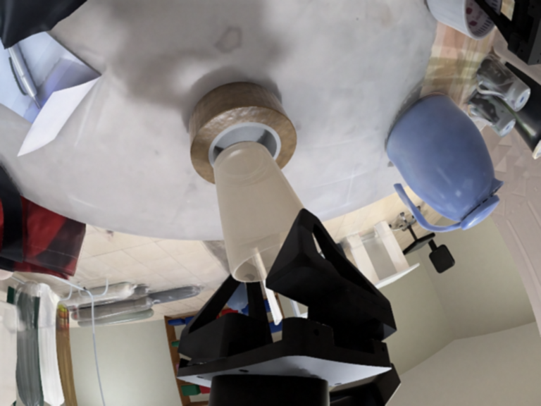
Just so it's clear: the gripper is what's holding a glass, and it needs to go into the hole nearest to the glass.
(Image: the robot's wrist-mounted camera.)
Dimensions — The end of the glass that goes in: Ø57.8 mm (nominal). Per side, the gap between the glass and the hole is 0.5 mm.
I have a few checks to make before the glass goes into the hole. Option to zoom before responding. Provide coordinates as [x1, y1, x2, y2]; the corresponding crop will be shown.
[160, 80, 340, 260]
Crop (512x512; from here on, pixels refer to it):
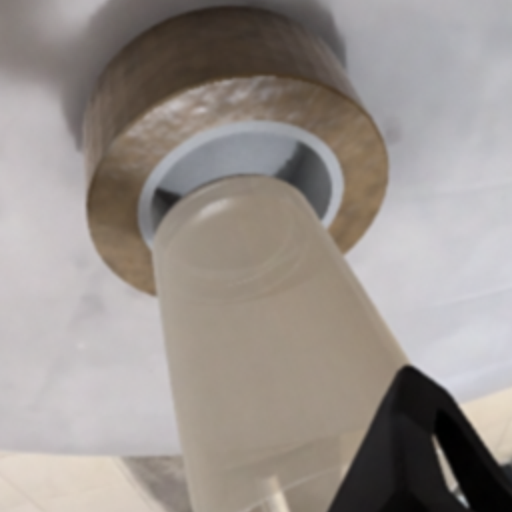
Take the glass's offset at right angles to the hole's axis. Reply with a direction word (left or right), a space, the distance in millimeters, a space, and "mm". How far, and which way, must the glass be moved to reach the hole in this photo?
right 5.8 mm
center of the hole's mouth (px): (242, 206)
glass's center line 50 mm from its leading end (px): (277, 356)
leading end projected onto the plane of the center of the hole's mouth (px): (231, 231)
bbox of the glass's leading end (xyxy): [152, 171, 307, 289]
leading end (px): (231, 234)
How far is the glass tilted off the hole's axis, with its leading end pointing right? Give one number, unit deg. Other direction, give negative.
-4
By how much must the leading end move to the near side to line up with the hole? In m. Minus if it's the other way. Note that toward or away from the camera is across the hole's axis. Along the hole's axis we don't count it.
0.0093
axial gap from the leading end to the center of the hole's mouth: 0.0015 m
